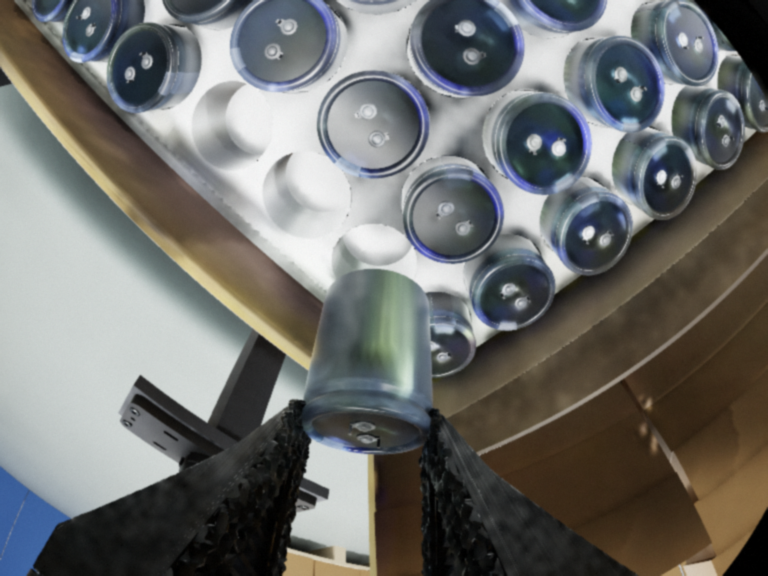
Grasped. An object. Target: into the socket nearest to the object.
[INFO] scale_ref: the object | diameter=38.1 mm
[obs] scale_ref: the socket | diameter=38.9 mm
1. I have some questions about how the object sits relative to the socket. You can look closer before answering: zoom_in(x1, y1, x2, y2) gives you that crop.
zoom_in(220, 130, 570, 480)
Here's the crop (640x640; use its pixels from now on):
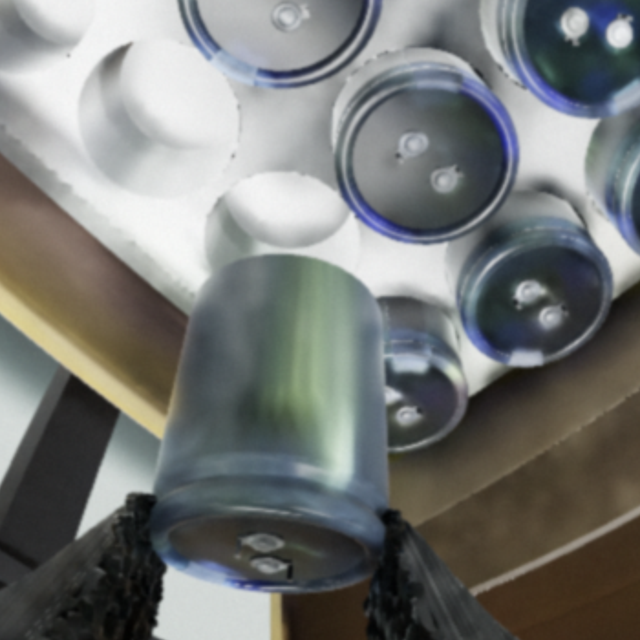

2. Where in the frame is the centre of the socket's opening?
(281, 245)

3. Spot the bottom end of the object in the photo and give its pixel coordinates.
(286, 320)

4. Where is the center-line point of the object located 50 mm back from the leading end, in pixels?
(265, 559)

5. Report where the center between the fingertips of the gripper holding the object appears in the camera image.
(268, 534)

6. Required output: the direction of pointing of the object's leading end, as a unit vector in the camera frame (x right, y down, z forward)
[0.05, -0.71, 0.71]

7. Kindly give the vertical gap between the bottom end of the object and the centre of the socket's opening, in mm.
34 mm

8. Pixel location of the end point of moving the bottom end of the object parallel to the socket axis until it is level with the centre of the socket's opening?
(295, 240)

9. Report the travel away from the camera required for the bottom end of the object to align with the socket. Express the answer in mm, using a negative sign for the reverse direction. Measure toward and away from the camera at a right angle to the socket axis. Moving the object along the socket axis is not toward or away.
+2

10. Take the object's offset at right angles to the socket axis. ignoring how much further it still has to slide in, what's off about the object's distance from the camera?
it's too close

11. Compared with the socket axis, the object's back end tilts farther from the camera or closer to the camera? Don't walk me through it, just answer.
farther

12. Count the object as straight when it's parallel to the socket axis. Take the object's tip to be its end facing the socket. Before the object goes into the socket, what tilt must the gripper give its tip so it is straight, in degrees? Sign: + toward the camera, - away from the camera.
-12.0°

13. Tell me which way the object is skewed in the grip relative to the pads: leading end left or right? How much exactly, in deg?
left, 0.4 deg
